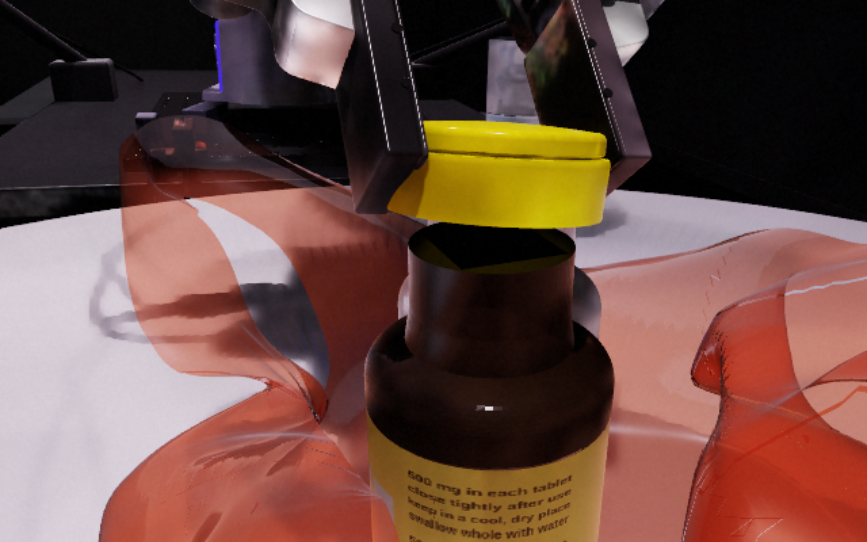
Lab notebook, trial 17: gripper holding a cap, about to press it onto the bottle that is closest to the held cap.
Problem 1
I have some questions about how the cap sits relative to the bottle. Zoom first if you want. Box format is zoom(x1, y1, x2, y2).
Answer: zoom(270, 20, 620, 370)
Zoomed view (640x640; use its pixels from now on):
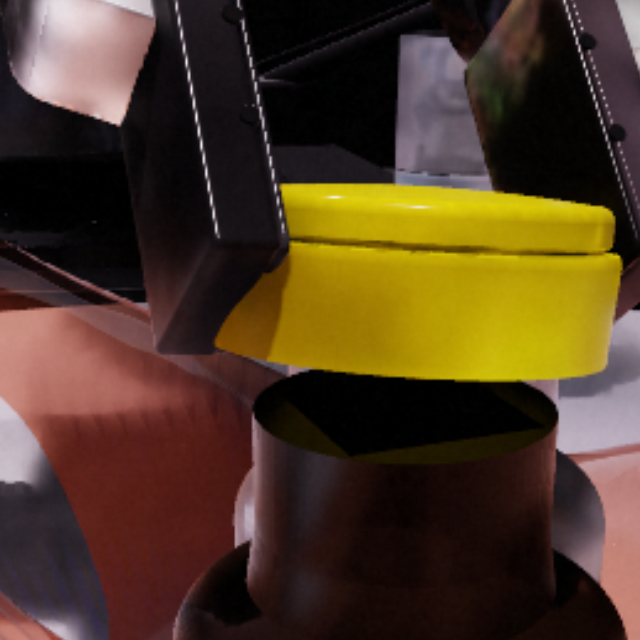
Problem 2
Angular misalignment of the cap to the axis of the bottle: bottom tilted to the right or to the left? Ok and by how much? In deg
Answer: left, 2 deg
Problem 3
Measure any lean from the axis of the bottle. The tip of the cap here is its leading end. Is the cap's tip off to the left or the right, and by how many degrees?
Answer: The left, 2°
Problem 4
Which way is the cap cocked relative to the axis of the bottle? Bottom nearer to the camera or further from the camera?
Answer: nearer
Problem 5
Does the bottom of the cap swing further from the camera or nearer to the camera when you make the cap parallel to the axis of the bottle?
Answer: further
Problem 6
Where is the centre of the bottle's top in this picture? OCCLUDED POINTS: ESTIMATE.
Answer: (405, 406)
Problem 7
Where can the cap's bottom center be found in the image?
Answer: (406, 349)
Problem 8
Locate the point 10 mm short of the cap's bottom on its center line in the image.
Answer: (413, 248)
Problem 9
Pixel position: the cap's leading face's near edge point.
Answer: (407, 377)
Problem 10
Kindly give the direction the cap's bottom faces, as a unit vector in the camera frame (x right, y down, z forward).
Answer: [-0.05, 0.98, 0.21]
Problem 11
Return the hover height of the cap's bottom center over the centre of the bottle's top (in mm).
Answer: 6.1 mm
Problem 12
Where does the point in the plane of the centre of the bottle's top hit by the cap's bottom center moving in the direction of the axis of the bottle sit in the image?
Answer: (404, 405)
